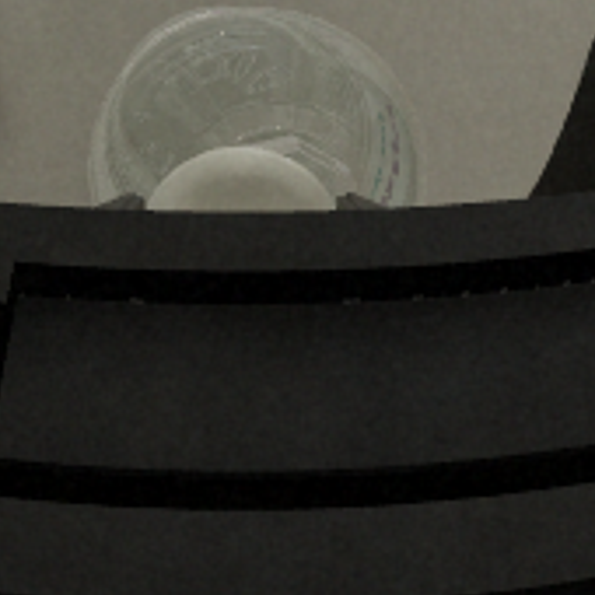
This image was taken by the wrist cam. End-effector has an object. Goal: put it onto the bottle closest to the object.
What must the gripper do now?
Tilt the object's rear end 4° right and 5° down in the image, pivoting on its leading end. Shift the object 7.1 mm right and 2.8 mm up in the image. Then guide it straight on.
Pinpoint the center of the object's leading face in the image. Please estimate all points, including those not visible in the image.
(240, 239)
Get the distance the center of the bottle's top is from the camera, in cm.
17.3 cm
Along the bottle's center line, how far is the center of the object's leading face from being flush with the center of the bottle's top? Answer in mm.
Unclear from nearly end-on: roughly 0 to 13 mm. A look from the side would help.
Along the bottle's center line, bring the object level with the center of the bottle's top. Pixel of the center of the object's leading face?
(238, 233)
